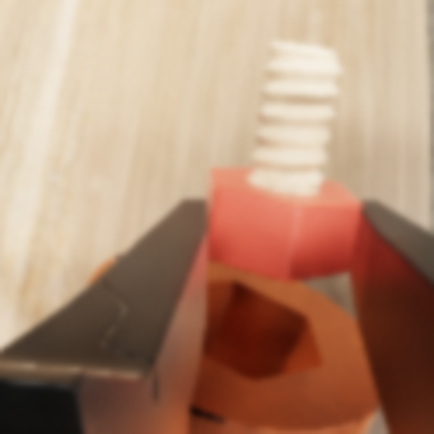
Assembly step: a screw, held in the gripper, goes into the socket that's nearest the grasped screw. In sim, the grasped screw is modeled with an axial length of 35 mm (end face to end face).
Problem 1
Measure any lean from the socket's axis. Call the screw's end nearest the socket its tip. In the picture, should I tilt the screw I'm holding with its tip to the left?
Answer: Yes
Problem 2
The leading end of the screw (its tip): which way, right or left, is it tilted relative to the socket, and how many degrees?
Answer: Right, 10°
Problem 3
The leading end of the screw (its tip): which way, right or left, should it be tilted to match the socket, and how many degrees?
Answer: Left, 10°
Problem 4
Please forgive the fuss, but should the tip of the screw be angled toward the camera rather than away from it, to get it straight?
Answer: No
